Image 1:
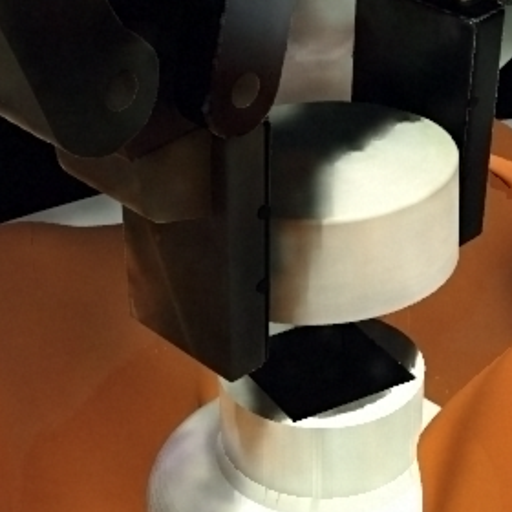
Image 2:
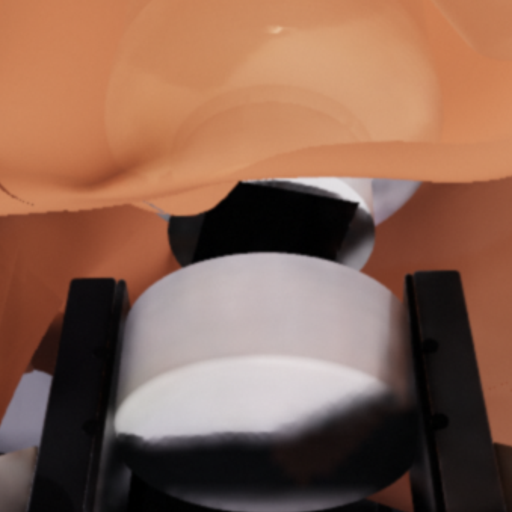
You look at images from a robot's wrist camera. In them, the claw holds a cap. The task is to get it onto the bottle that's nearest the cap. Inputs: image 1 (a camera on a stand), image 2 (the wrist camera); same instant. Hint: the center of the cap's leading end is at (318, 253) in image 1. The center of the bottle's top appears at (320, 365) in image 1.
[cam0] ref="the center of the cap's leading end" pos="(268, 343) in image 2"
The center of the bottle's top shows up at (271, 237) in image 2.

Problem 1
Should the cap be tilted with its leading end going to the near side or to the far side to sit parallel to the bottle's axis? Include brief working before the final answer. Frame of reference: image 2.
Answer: If it were straight, the cap would be seen about 53° from end-on
It's seen about 56° from end-on
Its tail end leans 56 - 53 = 3° to the far side, so its leading end points to the near side
Answer: Far side
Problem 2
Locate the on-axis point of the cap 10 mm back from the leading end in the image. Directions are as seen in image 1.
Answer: (315, 190)
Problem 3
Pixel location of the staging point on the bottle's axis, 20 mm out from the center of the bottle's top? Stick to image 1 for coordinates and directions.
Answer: (319, 250)
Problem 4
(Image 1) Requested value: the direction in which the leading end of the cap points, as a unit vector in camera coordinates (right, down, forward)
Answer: [0.11, 0.86, 0.49]
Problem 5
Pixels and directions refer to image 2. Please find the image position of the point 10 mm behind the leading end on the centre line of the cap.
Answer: (268, 409)
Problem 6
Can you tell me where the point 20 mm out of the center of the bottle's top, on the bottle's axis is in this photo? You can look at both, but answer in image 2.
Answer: (269, 346)
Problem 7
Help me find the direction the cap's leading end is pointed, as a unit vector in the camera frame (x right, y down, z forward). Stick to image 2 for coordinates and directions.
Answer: [0.02, -0.74, 0.67]
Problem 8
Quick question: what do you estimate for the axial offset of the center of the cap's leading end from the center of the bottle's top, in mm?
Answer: 19.4
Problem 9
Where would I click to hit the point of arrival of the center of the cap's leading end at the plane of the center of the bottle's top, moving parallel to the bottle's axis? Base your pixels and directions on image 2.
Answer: (271, 238)
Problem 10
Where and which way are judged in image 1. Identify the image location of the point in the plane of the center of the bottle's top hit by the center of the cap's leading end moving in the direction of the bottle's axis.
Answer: (319, 364)
